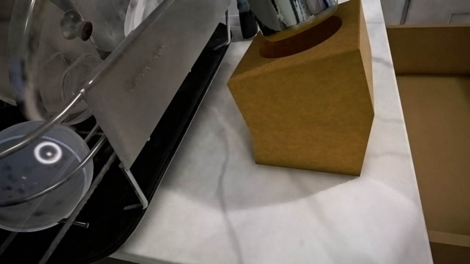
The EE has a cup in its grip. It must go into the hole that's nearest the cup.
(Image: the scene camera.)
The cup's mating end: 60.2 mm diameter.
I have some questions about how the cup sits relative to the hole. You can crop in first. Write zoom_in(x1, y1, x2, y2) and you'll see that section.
zoom_in(210, 0, 360, 150)
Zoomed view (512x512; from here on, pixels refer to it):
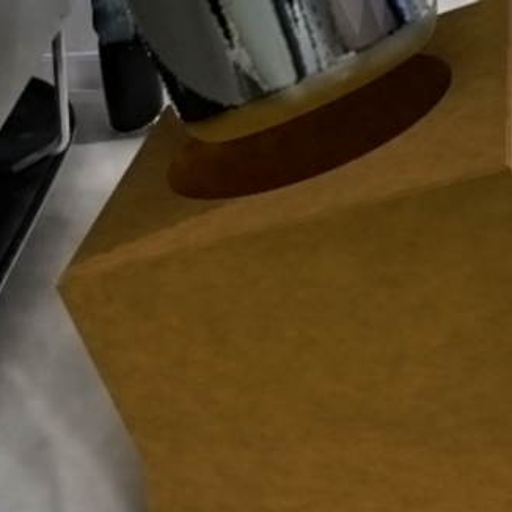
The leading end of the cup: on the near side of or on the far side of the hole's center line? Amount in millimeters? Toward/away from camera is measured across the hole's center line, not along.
far side, 1.8 mm
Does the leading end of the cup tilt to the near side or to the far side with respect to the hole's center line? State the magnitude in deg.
near side, 10°
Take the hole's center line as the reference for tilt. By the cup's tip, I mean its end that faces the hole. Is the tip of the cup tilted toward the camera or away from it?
toward
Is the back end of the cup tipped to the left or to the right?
left
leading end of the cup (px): x=313, y=91
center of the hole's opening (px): x=301, y=123
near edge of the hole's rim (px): x=317, y=175
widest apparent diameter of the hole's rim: 305 px
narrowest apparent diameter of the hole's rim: 97 px
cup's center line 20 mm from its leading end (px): x=279, y=2
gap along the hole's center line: 5.3 mm
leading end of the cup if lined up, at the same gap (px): x=294, y=101
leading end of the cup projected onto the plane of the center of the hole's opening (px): x=320, y=113
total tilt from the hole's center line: 10°
